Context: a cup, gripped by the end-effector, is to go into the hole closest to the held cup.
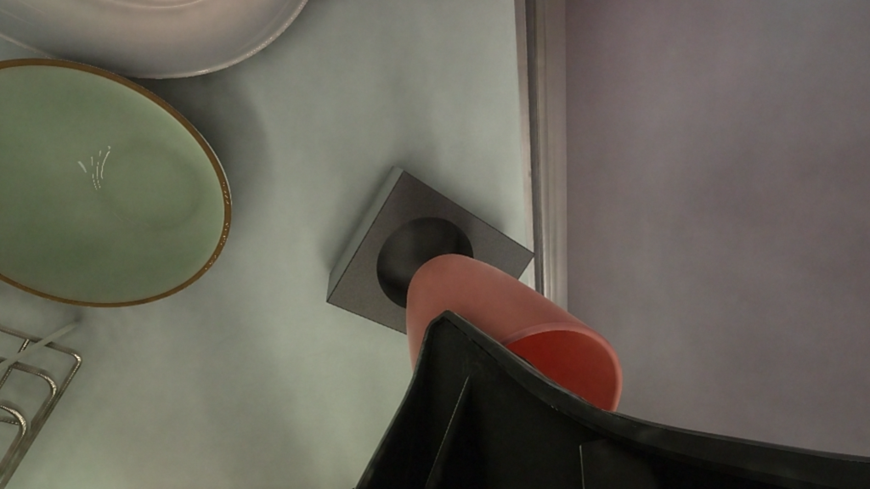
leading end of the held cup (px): (446, 290)
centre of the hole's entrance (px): (427, 266)
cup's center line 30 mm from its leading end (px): (461, 313)
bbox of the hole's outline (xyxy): [376, 217, 473, 310]
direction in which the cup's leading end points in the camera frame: [-0.26, -0.30, 0.92]
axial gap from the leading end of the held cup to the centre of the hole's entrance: 20.8 mm
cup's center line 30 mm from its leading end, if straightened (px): (461, 312)
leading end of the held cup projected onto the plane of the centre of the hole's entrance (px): (438, 278)

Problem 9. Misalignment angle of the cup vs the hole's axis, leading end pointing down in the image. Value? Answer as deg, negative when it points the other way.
-1

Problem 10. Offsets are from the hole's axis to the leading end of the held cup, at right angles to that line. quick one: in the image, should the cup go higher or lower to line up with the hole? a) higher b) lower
a

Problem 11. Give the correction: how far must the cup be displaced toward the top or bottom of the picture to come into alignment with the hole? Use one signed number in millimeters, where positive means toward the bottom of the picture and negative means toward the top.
-10.9 mm

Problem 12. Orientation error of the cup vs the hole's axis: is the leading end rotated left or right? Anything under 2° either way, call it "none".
none

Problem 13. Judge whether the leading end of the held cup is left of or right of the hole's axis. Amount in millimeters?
right, 8.4 mm

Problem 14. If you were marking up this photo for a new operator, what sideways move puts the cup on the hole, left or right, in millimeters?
Left, 8.4 mm
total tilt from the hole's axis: 1°
